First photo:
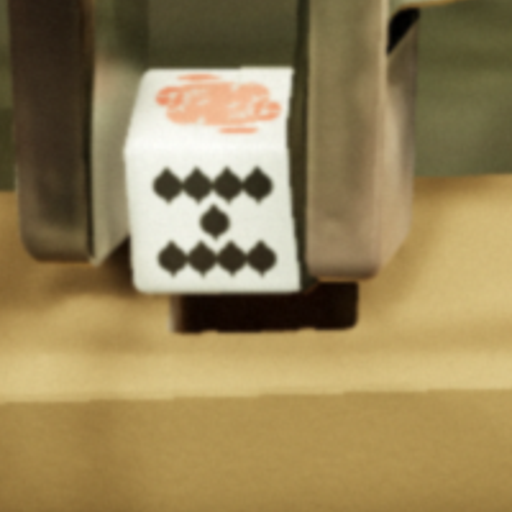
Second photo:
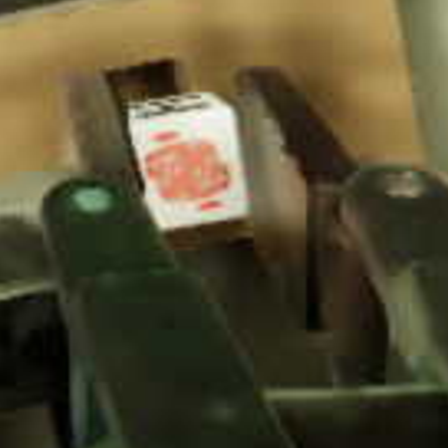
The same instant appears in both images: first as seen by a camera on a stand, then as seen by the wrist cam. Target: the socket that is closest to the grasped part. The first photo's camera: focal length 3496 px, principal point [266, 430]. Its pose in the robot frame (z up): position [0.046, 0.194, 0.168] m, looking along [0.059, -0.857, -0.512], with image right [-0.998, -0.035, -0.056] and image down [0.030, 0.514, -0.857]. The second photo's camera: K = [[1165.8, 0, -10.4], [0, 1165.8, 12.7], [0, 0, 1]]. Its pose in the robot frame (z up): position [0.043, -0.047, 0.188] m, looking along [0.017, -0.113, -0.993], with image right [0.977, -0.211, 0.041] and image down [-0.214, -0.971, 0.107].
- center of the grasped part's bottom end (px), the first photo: [226, 255]
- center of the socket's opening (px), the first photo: [264, 286]
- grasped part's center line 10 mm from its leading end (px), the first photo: [219, 160]
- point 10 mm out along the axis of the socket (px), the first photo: [258, 189]
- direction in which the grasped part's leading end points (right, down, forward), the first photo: [0.06, 0.85, 0.53]
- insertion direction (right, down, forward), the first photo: [0.06, 0.86, 0.51]
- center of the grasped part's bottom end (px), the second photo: [167, 148]
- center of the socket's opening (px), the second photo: [137, 122]
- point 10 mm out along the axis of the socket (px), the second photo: [148, 136]
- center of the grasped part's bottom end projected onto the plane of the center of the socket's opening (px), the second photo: [166, 147]
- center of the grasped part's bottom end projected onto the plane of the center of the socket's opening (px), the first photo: [227, 262]

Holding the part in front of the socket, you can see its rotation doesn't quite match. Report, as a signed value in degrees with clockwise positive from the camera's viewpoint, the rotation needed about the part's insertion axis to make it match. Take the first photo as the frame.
-3 degrees

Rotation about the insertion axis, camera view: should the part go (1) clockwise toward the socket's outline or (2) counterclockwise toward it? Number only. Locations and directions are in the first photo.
2

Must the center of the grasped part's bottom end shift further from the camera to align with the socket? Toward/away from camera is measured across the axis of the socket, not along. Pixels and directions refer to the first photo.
no

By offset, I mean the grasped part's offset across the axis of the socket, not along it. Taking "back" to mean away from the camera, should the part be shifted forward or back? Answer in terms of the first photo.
forward

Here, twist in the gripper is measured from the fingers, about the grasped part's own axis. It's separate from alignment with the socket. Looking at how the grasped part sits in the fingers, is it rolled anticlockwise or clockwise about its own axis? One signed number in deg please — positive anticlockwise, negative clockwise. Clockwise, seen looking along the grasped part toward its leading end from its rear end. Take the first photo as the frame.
8

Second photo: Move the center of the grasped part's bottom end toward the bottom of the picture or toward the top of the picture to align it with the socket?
up

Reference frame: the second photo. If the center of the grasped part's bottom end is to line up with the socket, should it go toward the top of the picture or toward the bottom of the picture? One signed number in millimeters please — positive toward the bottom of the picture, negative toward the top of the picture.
-4.0
